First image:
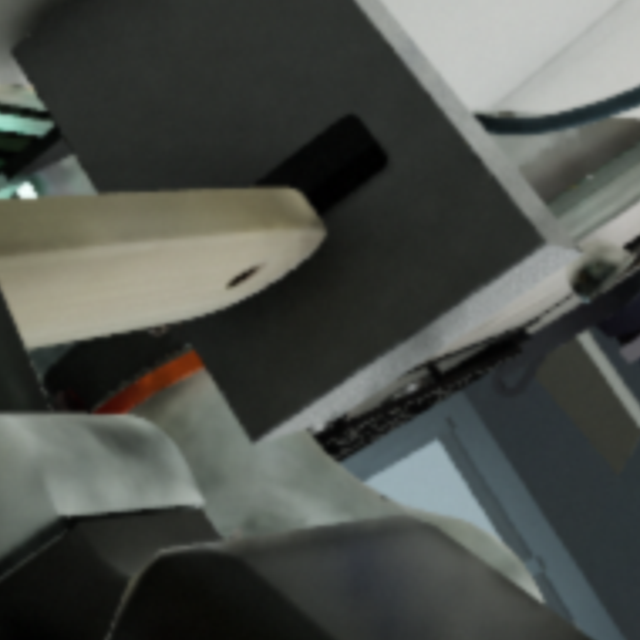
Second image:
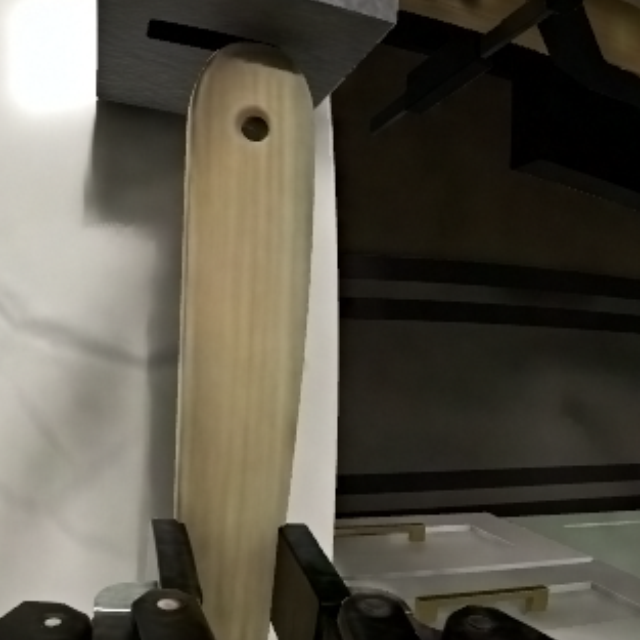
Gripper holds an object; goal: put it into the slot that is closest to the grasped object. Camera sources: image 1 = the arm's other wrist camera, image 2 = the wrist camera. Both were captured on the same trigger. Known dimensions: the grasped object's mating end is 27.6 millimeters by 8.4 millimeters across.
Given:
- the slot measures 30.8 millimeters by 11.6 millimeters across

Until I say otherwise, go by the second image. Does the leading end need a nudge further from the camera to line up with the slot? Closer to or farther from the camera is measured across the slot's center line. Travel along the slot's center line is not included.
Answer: Yes
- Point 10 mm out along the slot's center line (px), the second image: (206, 78)
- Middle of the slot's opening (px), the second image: (212, 41)
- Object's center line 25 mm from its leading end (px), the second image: (249, 150)
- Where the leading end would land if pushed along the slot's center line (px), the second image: (255, 37)
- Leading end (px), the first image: (281, 249)
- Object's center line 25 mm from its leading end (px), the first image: (216, 255)
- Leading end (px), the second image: (253, 47)
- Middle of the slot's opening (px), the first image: (301, 188)

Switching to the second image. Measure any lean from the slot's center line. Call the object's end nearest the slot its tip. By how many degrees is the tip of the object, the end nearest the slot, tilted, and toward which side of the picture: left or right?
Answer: 6° to the left

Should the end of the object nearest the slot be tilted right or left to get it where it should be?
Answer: right
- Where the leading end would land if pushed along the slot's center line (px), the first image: (285, 250)
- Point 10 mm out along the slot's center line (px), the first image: (283, 183)
